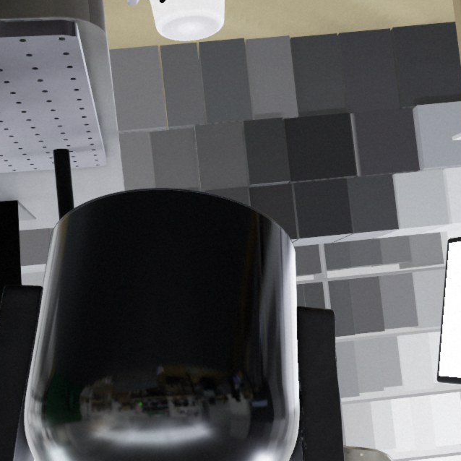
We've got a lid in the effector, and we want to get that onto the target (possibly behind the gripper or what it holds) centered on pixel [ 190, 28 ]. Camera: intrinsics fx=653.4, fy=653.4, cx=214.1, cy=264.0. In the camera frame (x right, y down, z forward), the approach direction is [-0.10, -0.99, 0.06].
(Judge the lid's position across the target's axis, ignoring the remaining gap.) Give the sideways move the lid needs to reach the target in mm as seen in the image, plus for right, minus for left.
+9 mm
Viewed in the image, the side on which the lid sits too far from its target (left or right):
Left
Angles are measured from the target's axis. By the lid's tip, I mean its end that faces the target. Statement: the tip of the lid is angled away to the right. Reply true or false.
true
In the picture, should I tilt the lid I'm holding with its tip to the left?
Yes
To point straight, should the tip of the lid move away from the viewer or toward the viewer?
toward
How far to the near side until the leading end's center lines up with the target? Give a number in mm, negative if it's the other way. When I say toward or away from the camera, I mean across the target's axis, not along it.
2
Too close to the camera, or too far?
Too far.
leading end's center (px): [173, 258]
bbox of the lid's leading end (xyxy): [50, 187, 295, 309]
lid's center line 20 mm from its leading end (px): [168, 344]
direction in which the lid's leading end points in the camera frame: [0.03, -0.87, 0.48]
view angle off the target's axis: 67°
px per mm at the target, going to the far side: 1.9
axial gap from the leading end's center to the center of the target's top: 50 mm
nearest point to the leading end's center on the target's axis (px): [213, 253]
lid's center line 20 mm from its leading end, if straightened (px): [182, 350]
